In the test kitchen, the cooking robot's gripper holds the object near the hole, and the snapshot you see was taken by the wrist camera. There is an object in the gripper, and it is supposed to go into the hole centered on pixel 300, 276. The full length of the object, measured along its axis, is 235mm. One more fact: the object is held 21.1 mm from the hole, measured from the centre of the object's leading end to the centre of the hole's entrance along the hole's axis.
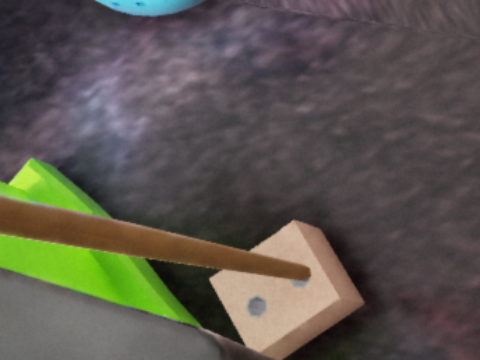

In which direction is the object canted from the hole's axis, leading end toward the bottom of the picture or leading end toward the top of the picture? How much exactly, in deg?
1 deg up

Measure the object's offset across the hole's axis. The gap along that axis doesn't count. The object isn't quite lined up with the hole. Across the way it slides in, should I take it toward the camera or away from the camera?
away

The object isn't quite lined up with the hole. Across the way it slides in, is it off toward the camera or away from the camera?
toward

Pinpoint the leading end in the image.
(303, 273)

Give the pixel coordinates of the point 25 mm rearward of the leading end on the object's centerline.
(270, 267)

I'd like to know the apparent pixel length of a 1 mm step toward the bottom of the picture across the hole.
3.5

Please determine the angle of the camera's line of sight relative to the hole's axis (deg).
20

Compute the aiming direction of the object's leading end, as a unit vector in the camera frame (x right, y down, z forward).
[0.37, 0.22, 0.90]

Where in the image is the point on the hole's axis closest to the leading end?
(274, 270)

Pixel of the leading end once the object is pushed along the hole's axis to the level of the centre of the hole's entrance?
(327, 279)

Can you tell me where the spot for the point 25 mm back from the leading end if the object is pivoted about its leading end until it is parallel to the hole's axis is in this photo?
(271, 265)
